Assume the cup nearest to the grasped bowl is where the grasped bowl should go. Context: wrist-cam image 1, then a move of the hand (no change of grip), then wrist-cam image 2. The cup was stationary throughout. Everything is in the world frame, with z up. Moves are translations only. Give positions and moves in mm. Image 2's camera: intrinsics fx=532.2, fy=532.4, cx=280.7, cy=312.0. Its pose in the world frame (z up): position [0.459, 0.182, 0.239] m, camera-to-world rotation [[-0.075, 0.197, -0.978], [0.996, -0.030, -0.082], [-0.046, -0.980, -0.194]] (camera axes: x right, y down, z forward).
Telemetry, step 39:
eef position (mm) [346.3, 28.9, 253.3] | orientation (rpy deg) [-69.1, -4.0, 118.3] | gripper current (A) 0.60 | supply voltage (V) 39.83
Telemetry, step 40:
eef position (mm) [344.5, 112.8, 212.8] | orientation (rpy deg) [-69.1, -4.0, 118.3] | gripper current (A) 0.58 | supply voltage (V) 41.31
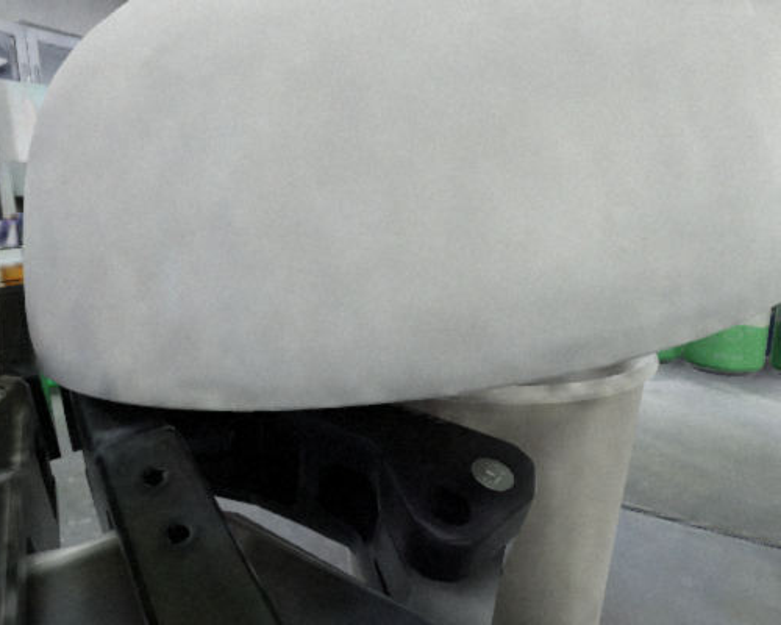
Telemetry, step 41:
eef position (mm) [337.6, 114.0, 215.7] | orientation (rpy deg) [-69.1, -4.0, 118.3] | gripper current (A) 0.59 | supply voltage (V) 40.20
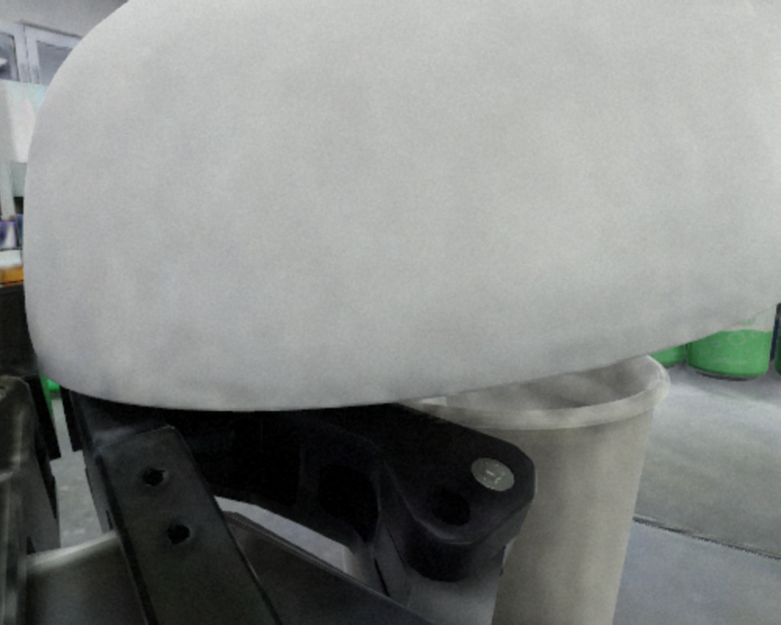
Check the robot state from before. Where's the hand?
[337.6, 114.0, 215.7]
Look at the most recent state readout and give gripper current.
0.59 A
